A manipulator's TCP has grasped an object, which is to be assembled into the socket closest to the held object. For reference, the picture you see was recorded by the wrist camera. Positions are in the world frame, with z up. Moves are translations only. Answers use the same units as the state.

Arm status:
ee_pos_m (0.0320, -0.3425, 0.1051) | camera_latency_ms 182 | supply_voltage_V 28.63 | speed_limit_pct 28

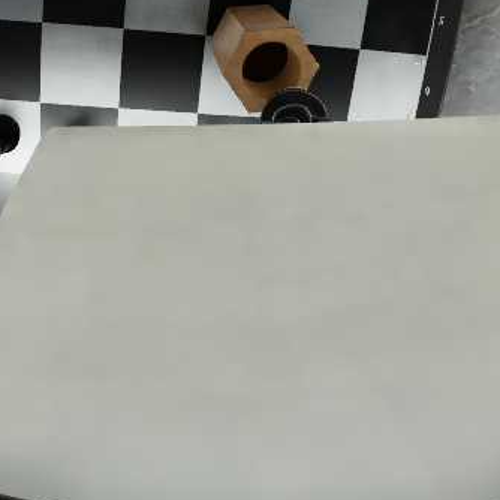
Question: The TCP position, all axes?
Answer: (0.0320, -0.3425, 0.1051)
